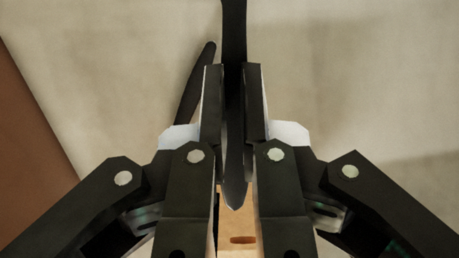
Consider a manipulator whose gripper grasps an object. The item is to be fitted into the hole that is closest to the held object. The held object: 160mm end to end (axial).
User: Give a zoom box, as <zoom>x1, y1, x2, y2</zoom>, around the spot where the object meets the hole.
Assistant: <zoom>140, 98, 300, 258</zoom>
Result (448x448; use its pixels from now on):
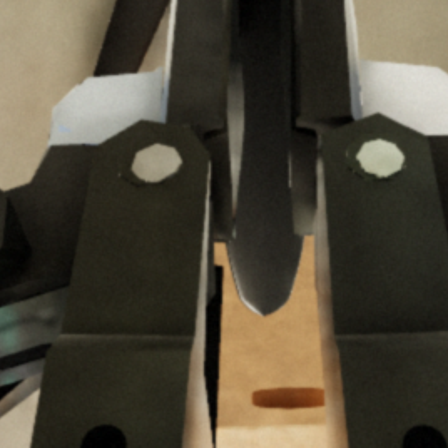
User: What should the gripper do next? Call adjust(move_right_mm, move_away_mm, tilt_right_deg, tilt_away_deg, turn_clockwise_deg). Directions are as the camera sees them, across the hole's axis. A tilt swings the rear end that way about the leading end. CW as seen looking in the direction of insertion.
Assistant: adjust(4.3, 8.0, -1, 0, 0)
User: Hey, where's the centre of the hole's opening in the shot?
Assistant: (292, 397)
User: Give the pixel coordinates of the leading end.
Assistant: (264, 310)
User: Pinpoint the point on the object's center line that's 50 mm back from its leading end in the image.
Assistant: (261, 50)
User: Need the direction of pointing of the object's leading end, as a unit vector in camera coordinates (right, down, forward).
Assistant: [0.02, 0.84, 0.55]
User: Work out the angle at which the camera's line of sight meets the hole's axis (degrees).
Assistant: 41 deg
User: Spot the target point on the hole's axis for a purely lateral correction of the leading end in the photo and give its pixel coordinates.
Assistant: (289, 276)
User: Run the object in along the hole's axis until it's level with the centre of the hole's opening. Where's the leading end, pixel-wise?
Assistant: (269, 433)
